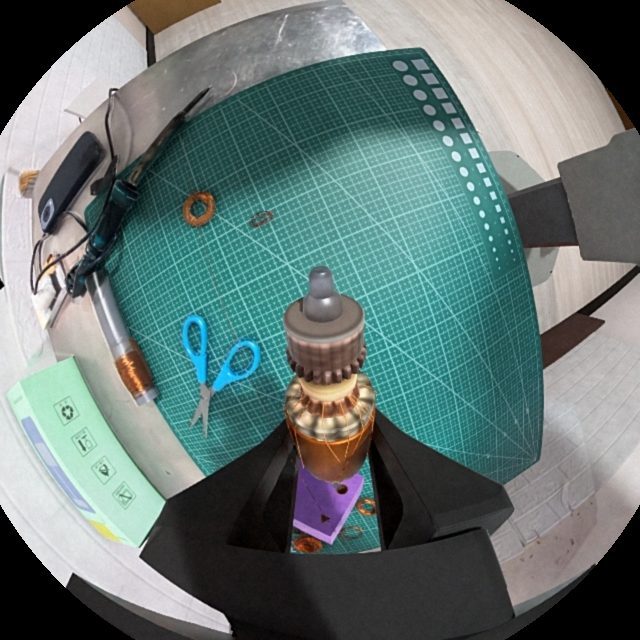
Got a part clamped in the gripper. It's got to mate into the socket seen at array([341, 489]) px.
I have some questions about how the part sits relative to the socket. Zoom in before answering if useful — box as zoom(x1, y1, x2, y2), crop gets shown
zoom(280, 450, 380, 550)
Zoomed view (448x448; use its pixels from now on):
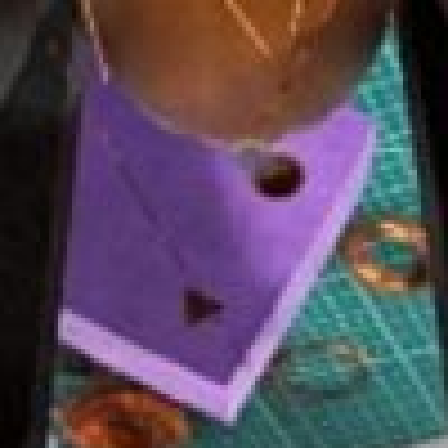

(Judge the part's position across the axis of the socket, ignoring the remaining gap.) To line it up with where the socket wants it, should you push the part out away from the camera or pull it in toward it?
Push out

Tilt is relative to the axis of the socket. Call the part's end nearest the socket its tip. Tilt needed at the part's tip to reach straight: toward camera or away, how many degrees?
Toward, 8.0°

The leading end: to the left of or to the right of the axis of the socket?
left

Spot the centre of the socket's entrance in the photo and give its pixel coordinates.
[277, 176]

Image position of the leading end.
[250, 154]

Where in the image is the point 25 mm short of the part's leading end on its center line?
[247, 104]

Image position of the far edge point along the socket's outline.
[277, 154]

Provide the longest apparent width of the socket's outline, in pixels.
52

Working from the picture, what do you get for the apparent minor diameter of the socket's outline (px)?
44

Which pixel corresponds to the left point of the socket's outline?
[251, 176]

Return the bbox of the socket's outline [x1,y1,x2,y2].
[251, 154, 303, 198]

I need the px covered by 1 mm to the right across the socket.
5.6

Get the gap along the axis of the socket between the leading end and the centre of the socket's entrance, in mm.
34.7

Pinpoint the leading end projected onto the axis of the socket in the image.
[280, 93]

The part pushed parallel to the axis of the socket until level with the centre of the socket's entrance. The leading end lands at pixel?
[251, 230]

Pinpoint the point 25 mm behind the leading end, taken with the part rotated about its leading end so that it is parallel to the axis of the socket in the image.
[249, 82]
